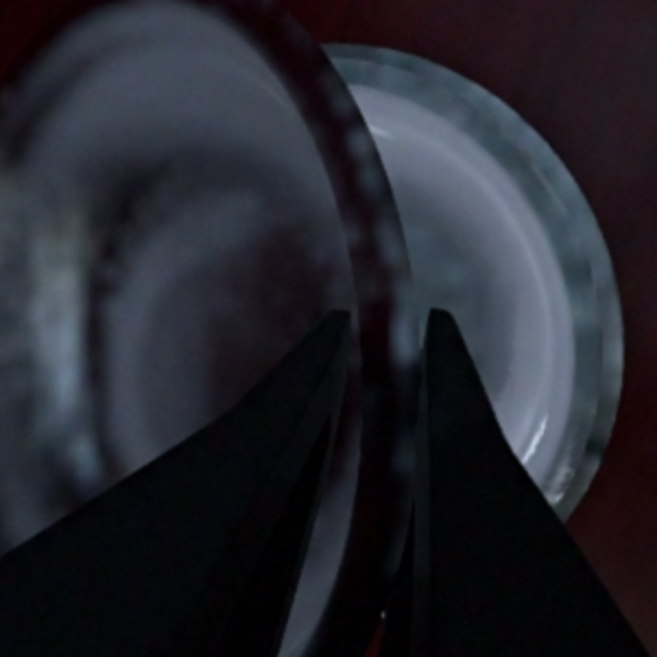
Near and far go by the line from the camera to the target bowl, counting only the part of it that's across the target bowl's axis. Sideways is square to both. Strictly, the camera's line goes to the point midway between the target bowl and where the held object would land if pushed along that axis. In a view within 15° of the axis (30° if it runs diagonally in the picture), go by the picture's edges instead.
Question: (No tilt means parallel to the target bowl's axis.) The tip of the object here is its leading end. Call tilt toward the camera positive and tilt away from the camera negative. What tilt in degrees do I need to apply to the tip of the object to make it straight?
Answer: -10°
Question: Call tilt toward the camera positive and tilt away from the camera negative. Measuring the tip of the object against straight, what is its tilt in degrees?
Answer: +10°
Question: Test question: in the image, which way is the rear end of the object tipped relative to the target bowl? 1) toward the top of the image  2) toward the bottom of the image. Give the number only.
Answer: 1
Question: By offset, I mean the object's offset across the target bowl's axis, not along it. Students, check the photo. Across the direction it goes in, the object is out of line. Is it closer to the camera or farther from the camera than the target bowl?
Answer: Farther
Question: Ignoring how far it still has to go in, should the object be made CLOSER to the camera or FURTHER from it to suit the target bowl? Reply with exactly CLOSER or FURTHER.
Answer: CLOSER
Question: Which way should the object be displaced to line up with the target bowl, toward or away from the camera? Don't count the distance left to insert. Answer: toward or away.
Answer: toward
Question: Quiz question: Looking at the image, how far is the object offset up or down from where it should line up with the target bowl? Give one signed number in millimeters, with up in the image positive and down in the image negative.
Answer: +4.5 mm
